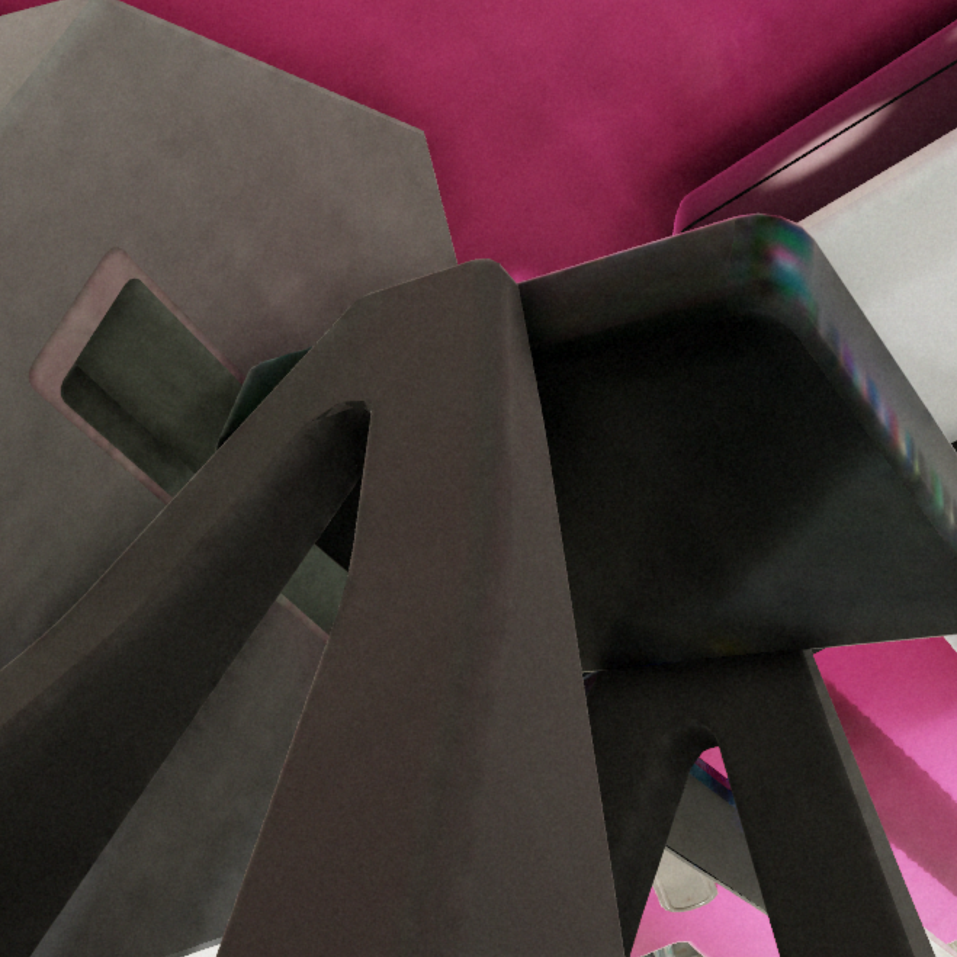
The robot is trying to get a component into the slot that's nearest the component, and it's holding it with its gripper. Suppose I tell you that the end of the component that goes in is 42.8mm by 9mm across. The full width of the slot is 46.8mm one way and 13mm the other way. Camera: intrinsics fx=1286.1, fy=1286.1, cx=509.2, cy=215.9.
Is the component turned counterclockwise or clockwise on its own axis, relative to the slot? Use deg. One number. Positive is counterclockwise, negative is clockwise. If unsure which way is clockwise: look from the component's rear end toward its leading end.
-1
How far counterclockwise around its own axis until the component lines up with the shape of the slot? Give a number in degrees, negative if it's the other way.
1
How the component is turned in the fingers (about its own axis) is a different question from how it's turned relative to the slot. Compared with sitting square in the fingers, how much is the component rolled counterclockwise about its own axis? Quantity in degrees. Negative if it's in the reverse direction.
-1
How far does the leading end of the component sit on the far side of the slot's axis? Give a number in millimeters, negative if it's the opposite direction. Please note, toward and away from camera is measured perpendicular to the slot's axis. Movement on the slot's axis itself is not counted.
7
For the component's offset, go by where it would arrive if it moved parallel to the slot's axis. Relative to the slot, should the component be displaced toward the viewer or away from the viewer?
Toward the viewer
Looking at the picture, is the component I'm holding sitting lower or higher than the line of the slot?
lower
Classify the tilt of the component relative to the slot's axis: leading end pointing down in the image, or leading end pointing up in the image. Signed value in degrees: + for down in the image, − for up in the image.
11
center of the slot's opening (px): (250, 479)
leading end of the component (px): (362, 537)
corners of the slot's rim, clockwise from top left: (132, 272), (398, 543), (351, 655), (54, 393)
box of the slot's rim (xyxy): [54, 272, 398, 655]
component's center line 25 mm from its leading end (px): (580, 495)
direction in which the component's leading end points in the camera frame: [-0.81, 0.27, 0.53]
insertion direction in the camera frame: [-0.83, 0.07, 0.55]
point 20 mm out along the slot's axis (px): (415, 488)
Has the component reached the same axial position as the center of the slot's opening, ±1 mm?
no
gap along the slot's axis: 9 mm
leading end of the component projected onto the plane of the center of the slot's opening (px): (292, 531)
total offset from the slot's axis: 8 mm
